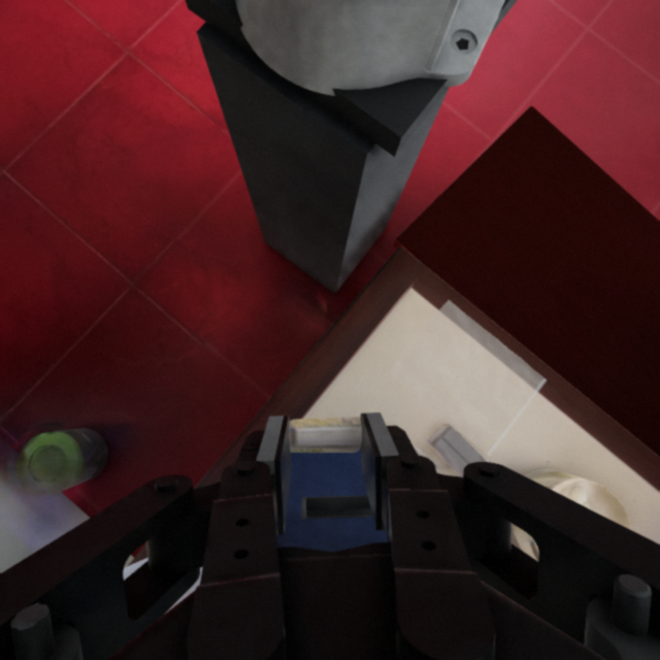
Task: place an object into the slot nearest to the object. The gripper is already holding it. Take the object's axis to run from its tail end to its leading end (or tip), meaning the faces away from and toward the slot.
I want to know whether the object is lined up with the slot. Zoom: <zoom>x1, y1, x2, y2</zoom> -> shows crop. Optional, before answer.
<zoom>230, 330, 450, 550</zoom>
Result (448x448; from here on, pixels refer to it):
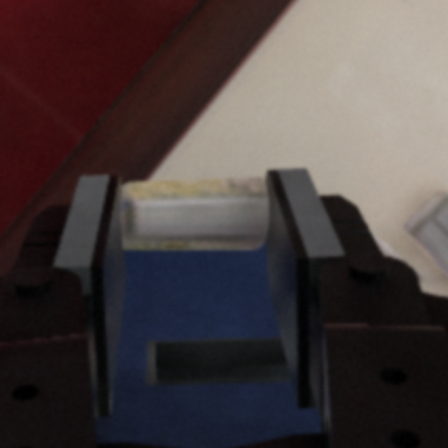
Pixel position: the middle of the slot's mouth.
[232, 360]
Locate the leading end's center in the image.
[192, 242]
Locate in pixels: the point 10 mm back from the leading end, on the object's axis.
[192, 195]
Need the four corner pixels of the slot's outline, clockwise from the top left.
[154, 342], [306, 338], [314, 378], [154, 383]
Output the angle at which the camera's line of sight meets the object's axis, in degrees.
50.9°
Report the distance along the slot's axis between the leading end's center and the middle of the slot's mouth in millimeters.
34 mm
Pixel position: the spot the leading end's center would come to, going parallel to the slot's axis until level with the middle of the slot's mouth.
[192, 392]
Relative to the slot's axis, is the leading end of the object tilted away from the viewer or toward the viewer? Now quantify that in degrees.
away, 2.2°
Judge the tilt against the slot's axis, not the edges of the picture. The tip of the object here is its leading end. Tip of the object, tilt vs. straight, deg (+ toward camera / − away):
-2.2°
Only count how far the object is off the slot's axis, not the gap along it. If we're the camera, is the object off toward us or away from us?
toward us
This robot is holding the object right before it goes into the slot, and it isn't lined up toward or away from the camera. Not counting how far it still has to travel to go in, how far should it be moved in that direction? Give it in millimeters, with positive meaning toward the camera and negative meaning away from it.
-9 mm
